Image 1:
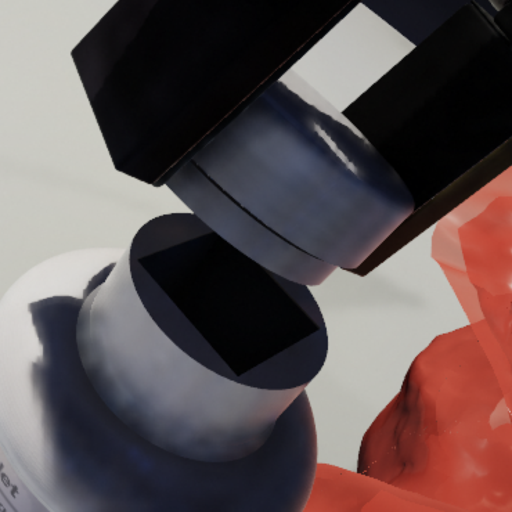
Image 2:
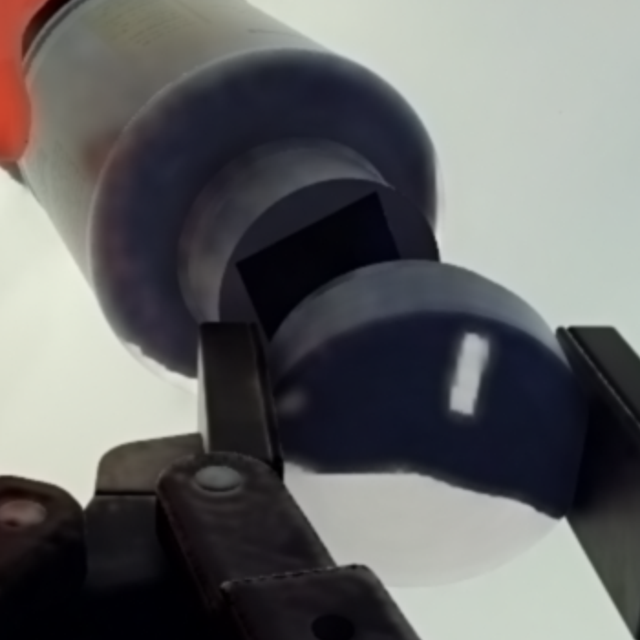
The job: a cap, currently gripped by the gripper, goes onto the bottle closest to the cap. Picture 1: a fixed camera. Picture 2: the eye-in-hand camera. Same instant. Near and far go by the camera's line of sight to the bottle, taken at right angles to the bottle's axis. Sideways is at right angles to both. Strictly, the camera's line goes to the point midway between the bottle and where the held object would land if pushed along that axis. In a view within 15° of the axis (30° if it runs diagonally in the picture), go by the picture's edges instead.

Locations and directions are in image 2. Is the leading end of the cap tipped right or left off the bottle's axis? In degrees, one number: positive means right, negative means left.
16

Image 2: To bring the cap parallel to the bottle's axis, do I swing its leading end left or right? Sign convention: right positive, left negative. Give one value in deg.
-16

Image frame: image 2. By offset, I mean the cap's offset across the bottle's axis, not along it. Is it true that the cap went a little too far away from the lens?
Yes

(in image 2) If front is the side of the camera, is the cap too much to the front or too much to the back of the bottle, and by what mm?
Too much to the back, 9.3 mm.

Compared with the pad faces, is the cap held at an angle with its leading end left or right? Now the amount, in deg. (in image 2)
1° right
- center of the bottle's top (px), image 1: (231, 294)
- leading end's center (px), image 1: (225, 187)
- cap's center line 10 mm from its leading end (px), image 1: (274, 133)
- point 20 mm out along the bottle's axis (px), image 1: (307, 195)
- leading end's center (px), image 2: (401, 384)
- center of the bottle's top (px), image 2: (332, 291)
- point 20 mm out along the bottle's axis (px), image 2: (397, 356)
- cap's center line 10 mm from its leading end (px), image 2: (414, 431)
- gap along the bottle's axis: 12.4 mm
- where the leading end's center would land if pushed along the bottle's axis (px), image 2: (362, 343)
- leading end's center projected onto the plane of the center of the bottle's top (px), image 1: (182, 248)

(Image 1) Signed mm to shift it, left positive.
-9.3 mm

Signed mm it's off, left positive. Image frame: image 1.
9.3 mm
